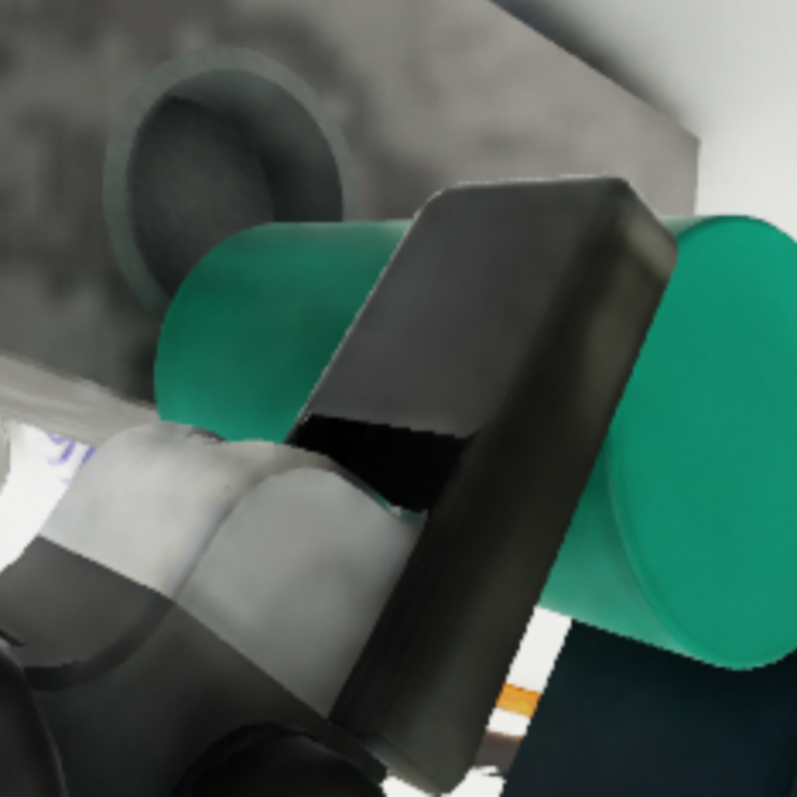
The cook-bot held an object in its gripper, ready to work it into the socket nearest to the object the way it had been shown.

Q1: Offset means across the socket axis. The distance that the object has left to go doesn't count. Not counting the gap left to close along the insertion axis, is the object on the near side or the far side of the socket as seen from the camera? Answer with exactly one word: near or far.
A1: near
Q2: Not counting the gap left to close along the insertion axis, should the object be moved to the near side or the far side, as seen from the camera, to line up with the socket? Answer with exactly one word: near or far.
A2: far
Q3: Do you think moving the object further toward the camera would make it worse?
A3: Yes
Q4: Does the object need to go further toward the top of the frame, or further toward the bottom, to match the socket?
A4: Further toward the top
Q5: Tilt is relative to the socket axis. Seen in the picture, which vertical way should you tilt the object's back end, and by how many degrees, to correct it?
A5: Up, 7°
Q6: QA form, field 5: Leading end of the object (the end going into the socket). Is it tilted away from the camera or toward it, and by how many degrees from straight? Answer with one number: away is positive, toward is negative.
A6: 3°
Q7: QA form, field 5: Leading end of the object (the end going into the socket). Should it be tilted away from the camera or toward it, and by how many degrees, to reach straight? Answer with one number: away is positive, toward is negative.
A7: -3°
